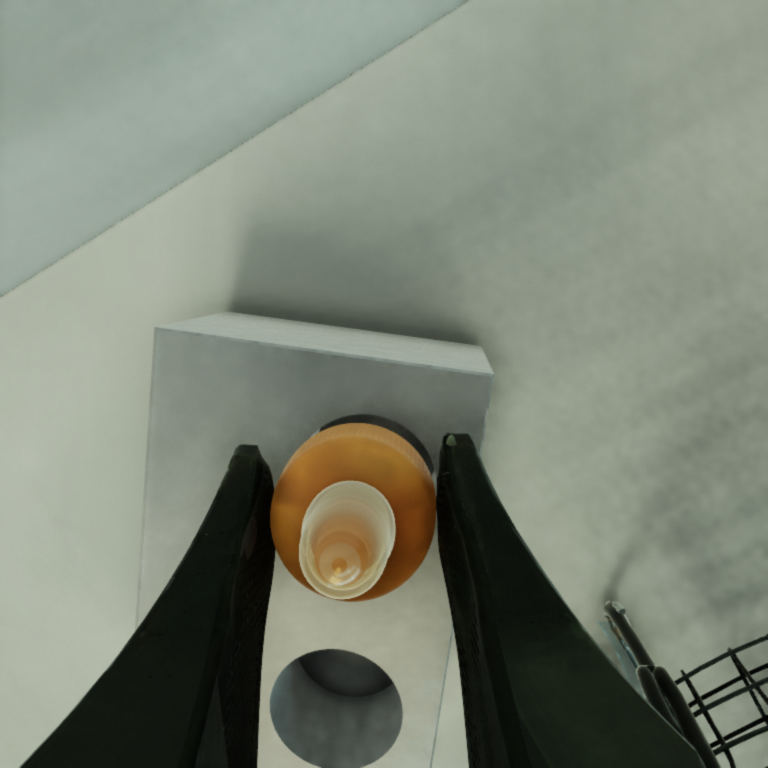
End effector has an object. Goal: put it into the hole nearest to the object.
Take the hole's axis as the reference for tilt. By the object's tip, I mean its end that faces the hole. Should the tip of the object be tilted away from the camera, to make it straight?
No
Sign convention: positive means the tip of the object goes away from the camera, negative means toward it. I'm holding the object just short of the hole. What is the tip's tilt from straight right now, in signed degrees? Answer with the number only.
13
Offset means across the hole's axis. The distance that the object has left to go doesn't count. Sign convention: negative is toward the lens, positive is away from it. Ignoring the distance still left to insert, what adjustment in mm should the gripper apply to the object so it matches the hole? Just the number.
2
